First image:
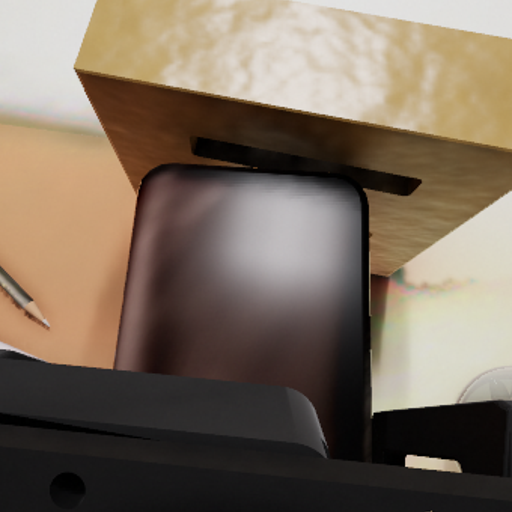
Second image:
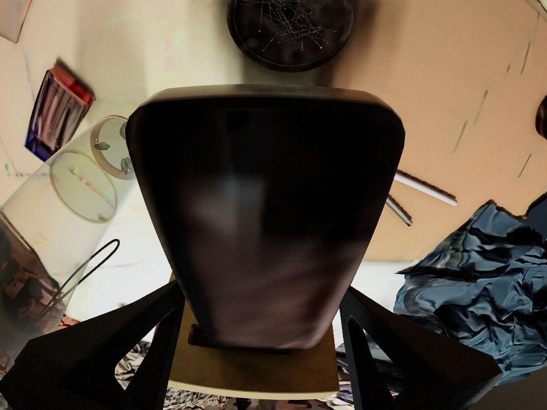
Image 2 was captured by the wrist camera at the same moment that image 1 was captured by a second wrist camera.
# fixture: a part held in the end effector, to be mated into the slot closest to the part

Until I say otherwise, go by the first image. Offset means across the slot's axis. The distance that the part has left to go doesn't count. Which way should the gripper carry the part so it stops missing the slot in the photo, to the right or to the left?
It should carry it to the right.
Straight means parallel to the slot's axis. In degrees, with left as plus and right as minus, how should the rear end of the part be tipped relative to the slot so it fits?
+8°
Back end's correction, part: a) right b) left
b
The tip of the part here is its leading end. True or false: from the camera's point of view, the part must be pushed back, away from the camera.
True
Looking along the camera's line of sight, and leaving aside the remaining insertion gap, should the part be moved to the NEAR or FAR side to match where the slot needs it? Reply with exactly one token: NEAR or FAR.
FAR
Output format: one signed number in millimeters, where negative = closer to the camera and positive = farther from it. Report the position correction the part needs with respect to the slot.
2.2
